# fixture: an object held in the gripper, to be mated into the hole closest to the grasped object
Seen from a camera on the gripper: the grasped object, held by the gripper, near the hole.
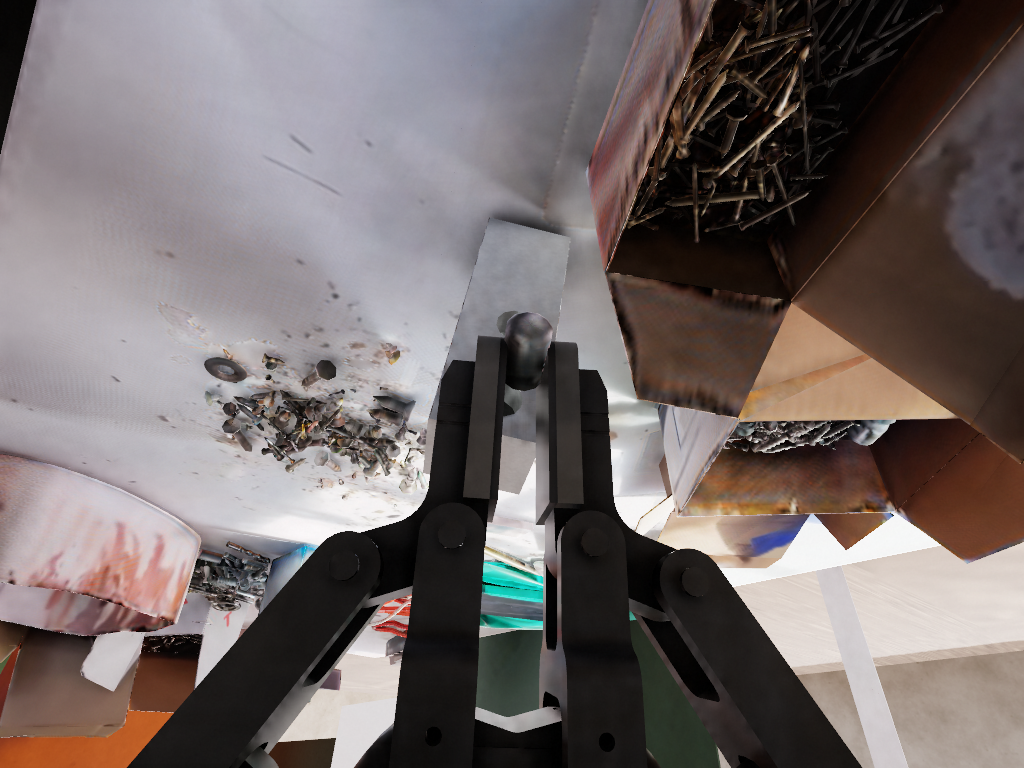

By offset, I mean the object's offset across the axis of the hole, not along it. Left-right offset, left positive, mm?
-3 mm
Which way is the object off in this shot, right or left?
It's off to the right.
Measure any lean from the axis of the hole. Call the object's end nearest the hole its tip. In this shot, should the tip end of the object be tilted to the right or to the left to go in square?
It should be tilted to the left.
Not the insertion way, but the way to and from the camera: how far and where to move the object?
9 mm farther from the camera
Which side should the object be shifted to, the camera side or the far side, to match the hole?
The far side, 9 mm.
